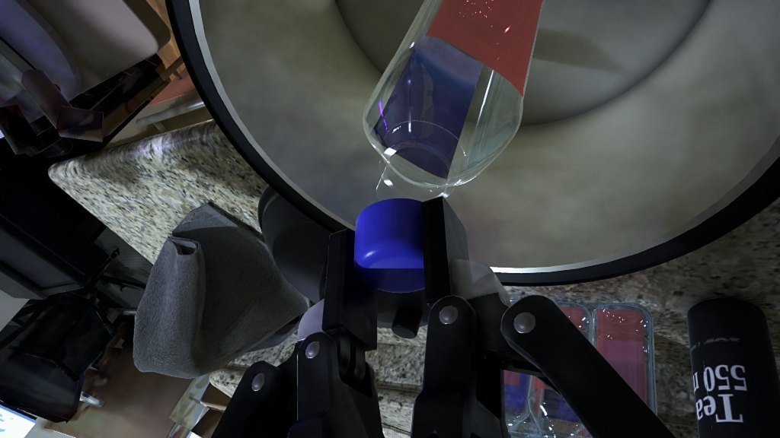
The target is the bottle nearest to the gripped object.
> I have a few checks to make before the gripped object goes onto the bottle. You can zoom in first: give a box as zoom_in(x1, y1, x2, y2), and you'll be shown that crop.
zoom_in(300, 110, 480, 290)
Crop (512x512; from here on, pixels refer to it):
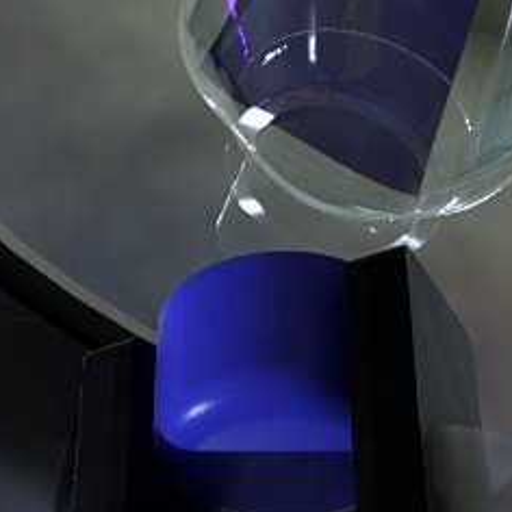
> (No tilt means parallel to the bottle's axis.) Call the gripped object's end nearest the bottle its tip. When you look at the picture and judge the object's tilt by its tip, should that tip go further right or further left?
The tip should go further right.
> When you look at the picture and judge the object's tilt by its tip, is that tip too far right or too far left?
The tip is too far left.
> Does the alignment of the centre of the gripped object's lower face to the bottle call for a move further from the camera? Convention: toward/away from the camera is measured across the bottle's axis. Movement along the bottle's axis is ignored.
Yes
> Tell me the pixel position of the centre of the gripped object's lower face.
(284, 330)
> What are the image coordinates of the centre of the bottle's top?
(306, 254)
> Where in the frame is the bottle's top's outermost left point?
(216, 221)
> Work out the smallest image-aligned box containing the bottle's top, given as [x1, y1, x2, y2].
[216, 184, 399, 318]
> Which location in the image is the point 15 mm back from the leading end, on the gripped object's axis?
(284, 432)
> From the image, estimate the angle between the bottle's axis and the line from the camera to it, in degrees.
50
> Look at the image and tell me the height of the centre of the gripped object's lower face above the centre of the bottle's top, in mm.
16.2
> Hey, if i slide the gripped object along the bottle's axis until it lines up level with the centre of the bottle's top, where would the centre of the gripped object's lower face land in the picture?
(319, 237)
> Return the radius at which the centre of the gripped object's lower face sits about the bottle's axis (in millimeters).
4.3
